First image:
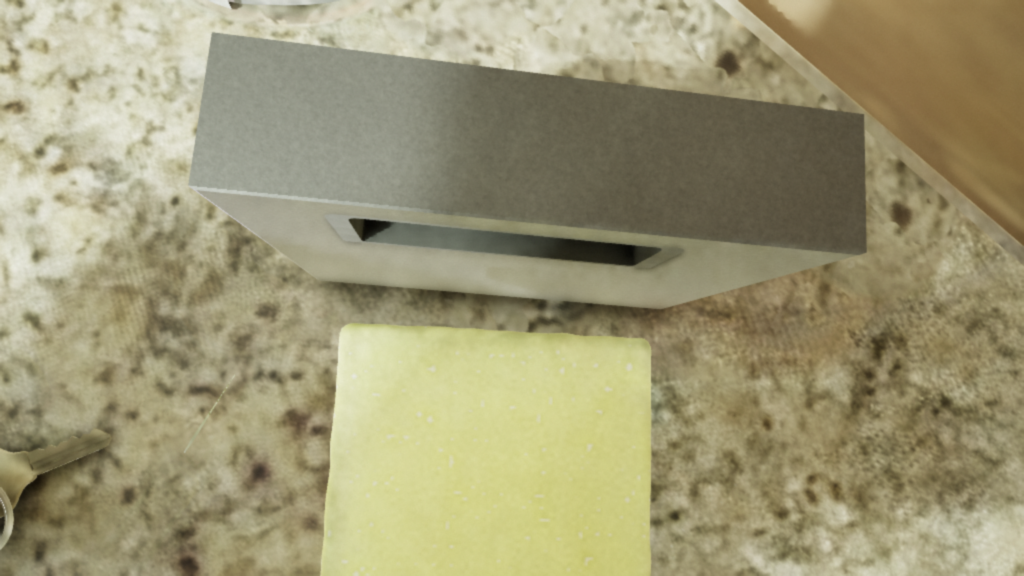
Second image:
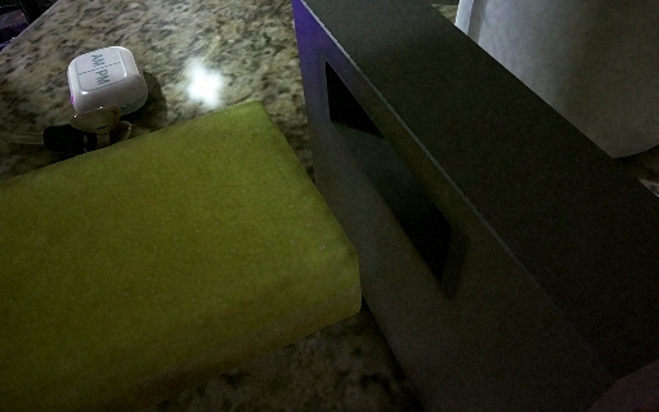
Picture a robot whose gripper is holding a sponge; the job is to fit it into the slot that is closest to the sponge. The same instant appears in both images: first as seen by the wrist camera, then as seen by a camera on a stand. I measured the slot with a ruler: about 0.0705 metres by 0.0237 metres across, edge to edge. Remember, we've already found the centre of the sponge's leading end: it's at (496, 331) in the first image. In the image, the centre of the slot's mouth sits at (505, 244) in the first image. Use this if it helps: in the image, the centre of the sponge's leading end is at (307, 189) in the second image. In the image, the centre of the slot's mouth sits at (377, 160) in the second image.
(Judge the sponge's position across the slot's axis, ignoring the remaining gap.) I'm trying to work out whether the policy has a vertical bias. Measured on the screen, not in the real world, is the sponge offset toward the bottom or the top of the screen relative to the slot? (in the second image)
Bottom

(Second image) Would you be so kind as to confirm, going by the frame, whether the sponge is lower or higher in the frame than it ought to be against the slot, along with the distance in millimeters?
Lower, 1 mm

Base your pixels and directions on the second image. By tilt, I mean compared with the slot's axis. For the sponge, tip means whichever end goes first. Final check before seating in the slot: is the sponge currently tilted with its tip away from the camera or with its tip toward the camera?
It is tilted with its tip 1.6° away from the camera.

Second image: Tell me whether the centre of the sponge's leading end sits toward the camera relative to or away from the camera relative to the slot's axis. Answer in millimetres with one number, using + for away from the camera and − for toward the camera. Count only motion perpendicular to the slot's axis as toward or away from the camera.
+2

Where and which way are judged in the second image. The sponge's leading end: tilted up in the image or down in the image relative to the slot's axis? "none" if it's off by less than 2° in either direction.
none

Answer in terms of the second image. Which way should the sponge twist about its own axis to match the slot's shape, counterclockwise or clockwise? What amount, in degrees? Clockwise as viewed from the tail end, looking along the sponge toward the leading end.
clockwise, 5.0°
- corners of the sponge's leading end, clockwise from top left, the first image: (339, 321), (651, 333), (628, 340), (362, 329)
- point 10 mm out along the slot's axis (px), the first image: (502, 285)
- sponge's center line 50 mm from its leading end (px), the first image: (487, 555)
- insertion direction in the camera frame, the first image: [0.07, -0.99, 0.14]
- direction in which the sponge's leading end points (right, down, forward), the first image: [0.04, -0.99, 0.15]
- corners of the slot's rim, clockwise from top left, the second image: (324, 58), (453, 226), (441, 284), (329, 119)
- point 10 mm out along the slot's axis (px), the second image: (344, 172)
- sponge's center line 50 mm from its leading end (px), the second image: (120, 260)
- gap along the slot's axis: 21 mm
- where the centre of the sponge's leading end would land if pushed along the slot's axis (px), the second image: (376, 164)
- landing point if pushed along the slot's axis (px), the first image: (502, 245)
